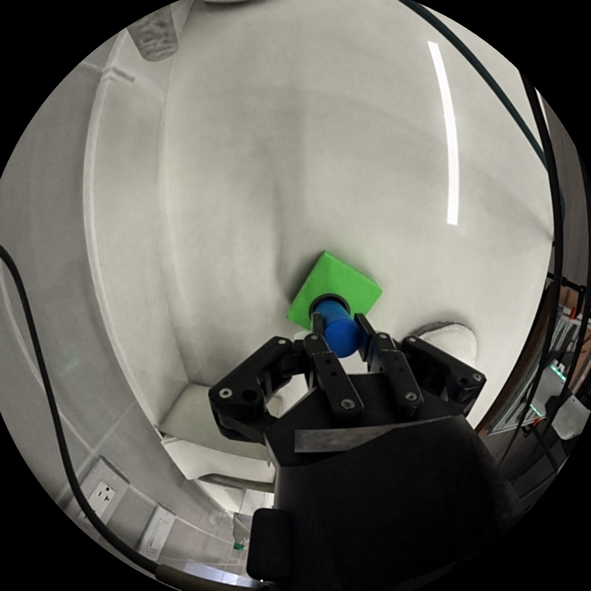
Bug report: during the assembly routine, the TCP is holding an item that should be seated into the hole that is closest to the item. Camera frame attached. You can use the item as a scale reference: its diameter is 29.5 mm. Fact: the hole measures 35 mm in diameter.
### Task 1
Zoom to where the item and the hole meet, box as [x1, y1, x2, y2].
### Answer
[260, 250, 390, 380]
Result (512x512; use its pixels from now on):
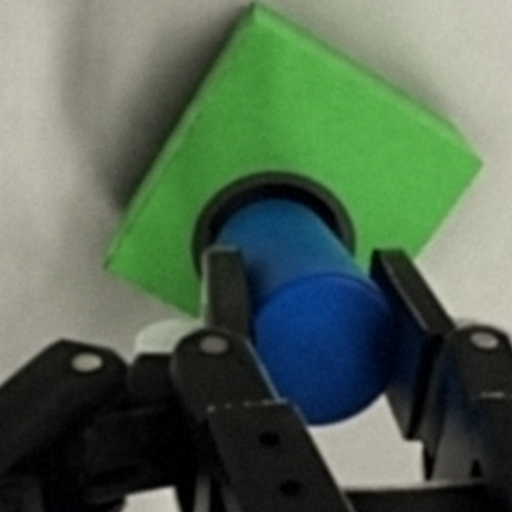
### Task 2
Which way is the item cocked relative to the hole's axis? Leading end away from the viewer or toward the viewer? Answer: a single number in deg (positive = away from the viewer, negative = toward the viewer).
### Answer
9
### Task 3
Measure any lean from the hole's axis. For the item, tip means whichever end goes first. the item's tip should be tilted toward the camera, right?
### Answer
yes
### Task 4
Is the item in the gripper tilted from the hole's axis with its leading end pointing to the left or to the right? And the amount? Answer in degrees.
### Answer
left, 8°
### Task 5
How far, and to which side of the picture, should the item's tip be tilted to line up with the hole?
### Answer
8° to the right
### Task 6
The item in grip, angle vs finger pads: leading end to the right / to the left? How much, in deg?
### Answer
left, 1°
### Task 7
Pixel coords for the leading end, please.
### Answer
(273, 258)
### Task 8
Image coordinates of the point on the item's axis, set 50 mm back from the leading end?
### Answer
(311, 332)
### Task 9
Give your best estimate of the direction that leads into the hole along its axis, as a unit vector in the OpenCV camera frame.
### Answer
[0.12, -0.35, 0.93]
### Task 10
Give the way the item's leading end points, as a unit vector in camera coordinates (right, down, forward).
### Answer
[0.00, -0.19, 0.98]
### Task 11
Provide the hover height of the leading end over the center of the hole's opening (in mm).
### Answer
5.2 mm
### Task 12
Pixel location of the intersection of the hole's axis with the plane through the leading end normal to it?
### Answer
(274, 257)
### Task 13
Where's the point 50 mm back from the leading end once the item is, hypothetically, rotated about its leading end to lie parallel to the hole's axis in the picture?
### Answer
(278, 371)
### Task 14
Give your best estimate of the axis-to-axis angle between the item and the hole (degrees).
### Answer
12°
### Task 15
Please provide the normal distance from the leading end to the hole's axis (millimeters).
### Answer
0.3 mm
